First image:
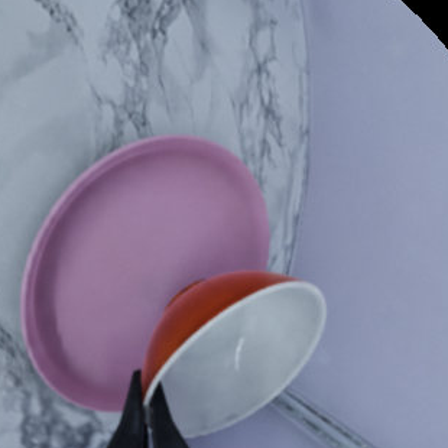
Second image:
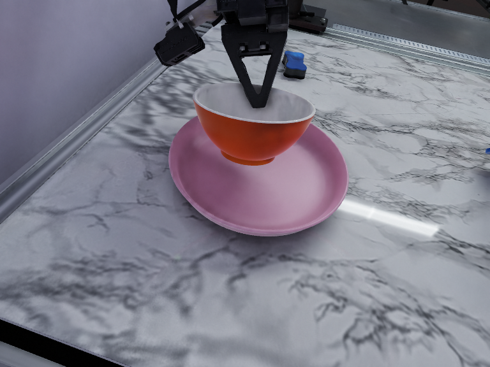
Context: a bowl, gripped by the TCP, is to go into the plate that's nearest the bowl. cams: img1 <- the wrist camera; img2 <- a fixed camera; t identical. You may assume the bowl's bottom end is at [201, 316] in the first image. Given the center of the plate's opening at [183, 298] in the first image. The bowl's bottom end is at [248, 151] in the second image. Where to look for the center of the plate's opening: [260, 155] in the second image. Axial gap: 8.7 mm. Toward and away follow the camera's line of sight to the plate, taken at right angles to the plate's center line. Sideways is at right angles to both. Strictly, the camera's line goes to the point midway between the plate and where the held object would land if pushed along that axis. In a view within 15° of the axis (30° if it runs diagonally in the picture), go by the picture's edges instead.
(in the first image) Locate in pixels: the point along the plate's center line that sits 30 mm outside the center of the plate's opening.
[216, 320]
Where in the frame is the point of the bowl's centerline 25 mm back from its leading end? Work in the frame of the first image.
[220, 340]
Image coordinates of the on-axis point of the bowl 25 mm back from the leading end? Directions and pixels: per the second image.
[250, 130]
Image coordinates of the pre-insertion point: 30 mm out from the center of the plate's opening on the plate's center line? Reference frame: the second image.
[265, 134]
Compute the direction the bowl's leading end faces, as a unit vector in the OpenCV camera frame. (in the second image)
[-0.11, 0.83, 0.54]
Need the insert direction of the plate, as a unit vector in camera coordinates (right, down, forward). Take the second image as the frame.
[-0.12, 0.66, 0.74]
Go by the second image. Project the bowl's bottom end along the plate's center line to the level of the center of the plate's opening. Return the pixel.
[247, 157]
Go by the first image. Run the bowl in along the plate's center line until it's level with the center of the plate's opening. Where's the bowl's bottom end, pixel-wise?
[193, 310]
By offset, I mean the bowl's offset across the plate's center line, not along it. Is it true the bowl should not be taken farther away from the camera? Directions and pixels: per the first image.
Yes
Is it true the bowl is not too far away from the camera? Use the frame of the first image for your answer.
No
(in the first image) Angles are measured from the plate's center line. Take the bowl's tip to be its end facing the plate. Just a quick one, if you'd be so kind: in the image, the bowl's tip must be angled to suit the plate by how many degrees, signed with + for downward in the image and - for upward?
+13°
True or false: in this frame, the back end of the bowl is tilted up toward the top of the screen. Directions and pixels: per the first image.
False
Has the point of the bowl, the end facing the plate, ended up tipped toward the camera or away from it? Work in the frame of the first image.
Away from it
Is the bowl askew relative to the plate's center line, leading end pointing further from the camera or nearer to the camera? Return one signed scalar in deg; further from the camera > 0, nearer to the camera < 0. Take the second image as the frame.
-15
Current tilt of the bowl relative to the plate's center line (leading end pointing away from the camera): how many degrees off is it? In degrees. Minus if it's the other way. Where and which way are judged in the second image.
-15
